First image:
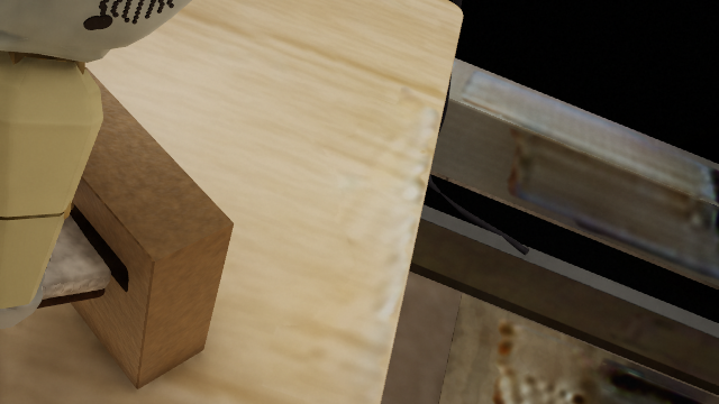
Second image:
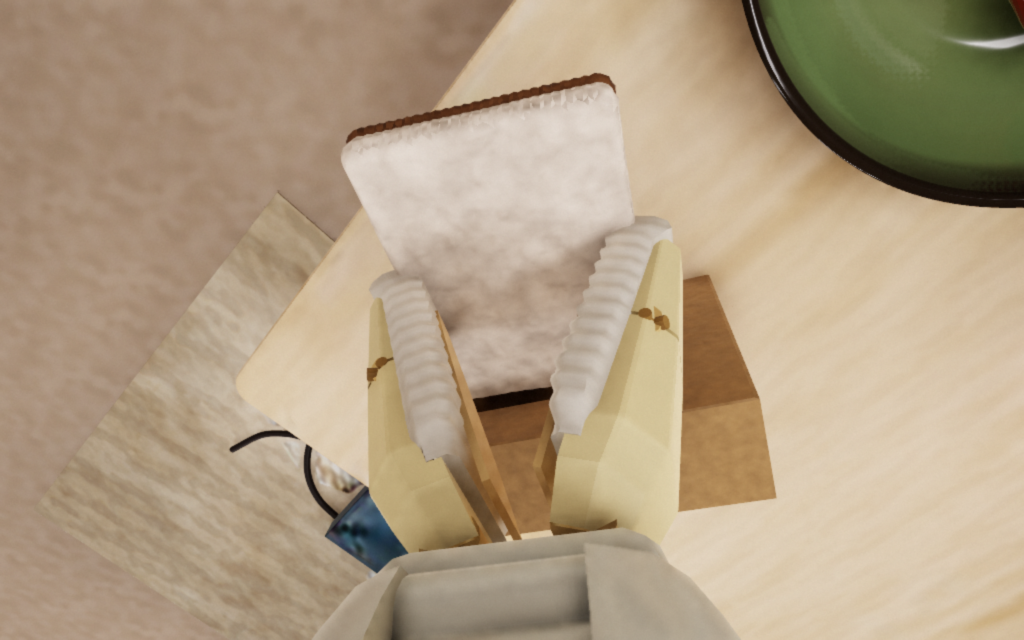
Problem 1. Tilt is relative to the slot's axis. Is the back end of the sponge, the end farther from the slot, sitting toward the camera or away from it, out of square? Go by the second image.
Toward the camera
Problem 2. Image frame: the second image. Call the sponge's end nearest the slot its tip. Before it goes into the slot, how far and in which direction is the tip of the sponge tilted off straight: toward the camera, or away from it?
21° away from the camera
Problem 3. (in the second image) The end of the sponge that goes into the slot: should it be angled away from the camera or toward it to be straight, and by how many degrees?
Toward the camera, 21°
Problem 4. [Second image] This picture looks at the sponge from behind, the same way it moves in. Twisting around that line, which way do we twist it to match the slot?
Clockwise.
